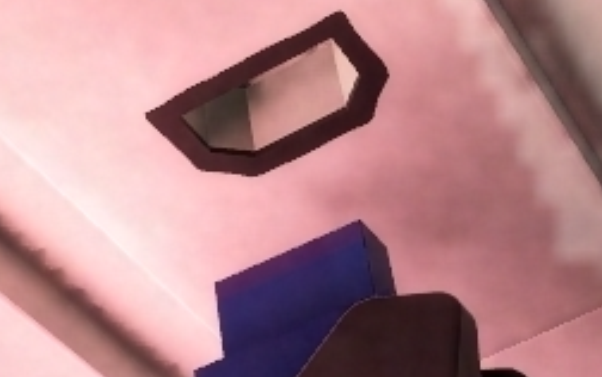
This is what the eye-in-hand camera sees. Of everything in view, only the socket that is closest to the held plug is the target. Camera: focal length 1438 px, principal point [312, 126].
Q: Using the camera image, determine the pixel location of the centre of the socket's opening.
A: [277, 107]
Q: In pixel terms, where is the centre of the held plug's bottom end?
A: [305, 269]
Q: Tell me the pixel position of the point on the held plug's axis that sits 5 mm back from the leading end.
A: [311, 310]
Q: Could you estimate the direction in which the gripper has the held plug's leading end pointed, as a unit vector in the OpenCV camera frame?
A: [-0.13, -0.75, 0.65]
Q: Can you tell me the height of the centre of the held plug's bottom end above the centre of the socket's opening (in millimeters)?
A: 15.6 mm
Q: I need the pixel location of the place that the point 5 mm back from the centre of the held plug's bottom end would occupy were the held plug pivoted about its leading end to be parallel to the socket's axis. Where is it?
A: [311, 308]
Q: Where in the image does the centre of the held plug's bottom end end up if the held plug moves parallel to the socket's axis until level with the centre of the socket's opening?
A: [286, 161]
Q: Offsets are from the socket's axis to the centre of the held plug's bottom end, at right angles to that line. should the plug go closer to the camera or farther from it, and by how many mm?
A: closer to the camera, 8.3 mm
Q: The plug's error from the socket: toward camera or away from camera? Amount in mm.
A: Away from camera, 8.3 mm.
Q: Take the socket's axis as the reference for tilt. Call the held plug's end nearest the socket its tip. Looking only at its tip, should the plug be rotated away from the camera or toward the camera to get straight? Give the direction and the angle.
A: Away from the camera, 5°
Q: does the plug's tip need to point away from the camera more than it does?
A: yes
